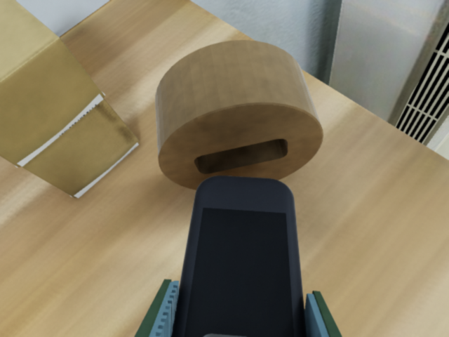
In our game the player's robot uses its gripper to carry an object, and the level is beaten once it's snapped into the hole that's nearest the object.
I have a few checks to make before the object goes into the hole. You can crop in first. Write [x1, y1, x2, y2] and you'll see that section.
[140, 67, 410, 337]
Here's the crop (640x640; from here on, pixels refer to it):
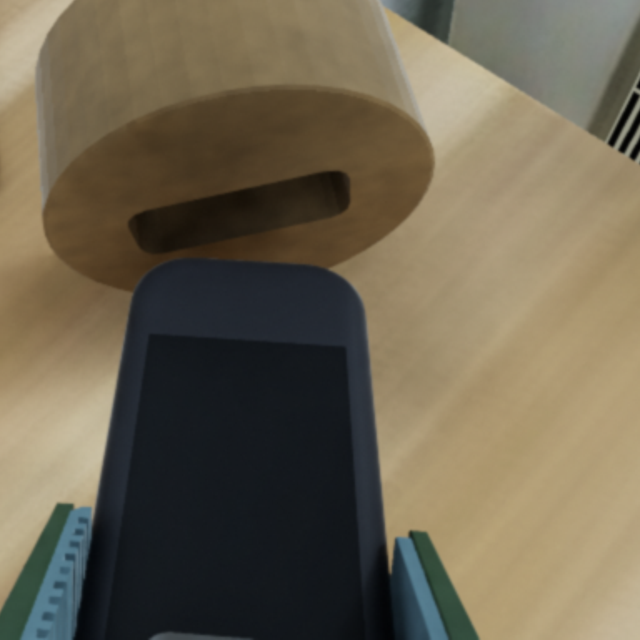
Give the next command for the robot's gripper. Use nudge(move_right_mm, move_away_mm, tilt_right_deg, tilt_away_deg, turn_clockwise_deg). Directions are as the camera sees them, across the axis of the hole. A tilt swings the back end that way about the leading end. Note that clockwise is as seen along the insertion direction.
nudge(1.5, 0.2, 10, 17, -11)
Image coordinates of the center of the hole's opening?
(240, 214)
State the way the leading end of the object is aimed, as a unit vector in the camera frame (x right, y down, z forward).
[0.07, -0.72, 0.69]
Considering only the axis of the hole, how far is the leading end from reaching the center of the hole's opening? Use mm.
21.3 mm
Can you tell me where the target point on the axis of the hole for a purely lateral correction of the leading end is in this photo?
(253, 279)
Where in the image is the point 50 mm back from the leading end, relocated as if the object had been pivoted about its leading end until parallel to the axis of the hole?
(282, 456)
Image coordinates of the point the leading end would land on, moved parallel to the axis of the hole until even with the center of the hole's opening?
(235, 215)
